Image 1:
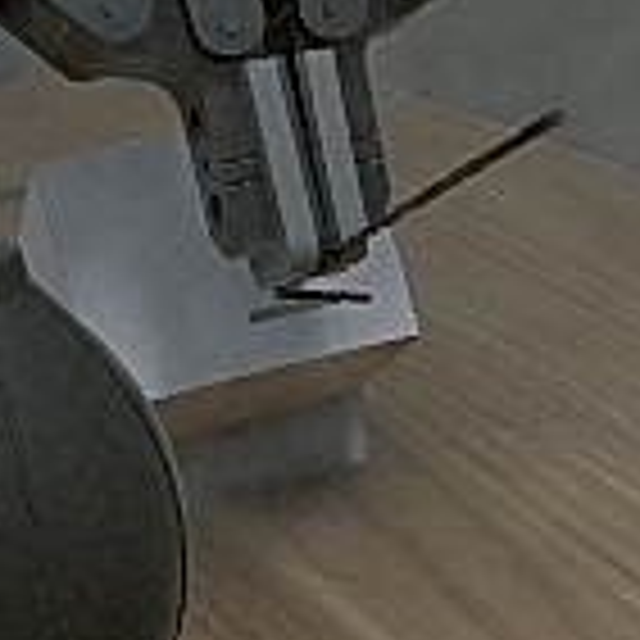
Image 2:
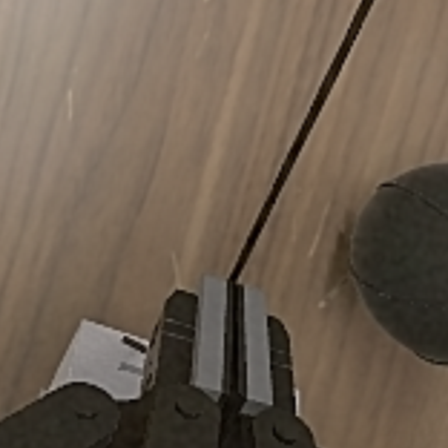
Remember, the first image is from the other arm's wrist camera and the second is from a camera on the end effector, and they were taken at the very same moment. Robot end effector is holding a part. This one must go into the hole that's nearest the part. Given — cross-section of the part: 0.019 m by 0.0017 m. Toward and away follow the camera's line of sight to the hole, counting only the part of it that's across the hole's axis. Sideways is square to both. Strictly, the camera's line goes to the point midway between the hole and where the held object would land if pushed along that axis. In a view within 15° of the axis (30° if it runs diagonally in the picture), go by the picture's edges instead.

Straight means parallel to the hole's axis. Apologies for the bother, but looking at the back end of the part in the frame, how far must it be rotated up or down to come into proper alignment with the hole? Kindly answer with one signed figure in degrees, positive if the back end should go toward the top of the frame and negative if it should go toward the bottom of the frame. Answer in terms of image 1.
+4°
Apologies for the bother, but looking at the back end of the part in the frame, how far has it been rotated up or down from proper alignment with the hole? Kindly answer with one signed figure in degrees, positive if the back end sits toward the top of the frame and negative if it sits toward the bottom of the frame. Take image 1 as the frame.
-4°
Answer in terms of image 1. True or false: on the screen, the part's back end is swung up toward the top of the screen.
False
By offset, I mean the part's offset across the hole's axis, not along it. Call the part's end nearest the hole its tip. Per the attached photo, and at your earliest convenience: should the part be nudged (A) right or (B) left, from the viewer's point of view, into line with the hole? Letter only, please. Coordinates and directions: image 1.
B
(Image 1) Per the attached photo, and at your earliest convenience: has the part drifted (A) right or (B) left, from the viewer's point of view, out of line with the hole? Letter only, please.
A
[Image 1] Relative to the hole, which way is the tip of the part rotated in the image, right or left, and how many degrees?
Left, 6 degrees
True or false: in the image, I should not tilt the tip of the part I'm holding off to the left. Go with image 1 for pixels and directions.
True
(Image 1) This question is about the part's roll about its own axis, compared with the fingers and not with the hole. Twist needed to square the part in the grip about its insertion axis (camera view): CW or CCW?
CCW
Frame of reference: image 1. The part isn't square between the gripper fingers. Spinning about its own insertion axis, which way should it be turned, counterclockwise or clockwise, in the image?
counterclockwise
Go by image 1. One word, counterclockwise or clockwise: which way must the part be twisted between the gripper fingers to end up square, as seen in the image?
counterclockwise
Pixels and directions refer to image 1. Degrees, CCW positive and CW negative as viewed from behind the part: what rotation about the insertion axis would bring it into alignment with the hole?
15°
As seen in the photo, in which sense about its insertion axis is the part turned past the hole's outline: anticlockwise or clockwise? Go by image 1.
clockwise
